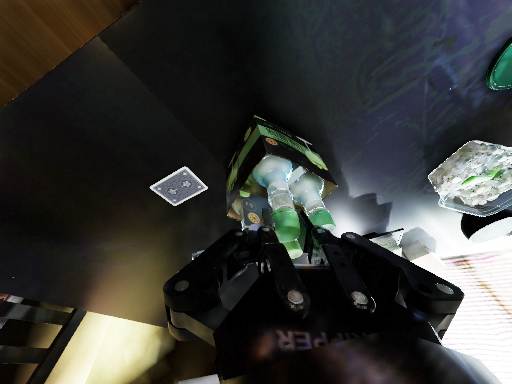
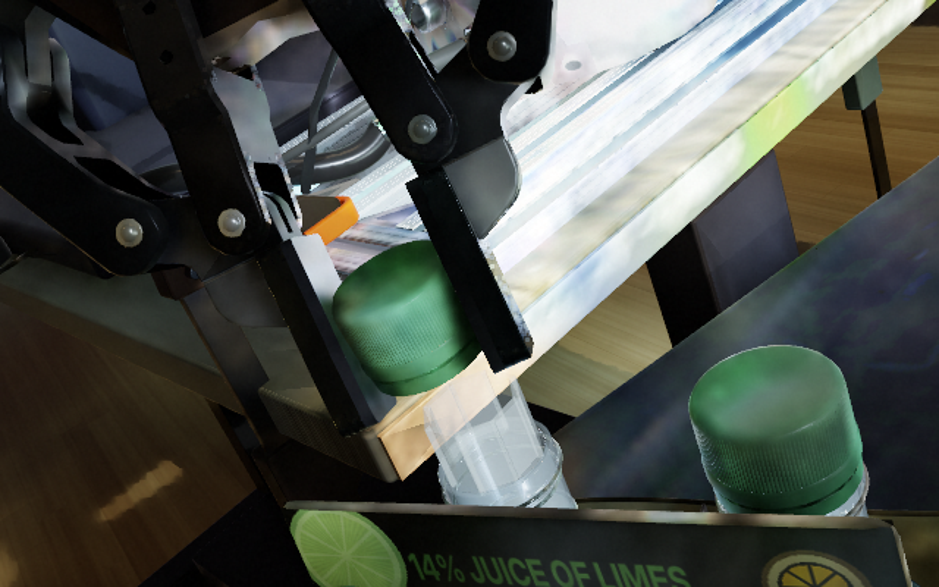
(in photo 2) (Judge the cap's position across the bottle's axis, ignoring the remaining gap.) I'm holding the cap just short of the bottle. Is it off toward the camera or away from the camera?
It's off away from the camera.

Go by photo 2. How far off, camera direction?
6 mm too far from the camera.

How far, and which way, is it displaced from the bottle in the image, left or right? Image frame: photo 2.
3 mm left

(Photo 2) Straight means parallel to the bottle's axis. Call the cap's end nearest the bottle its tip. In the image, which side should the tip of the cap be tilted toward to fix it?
Left

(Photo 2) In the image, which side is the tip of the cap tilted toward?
Right
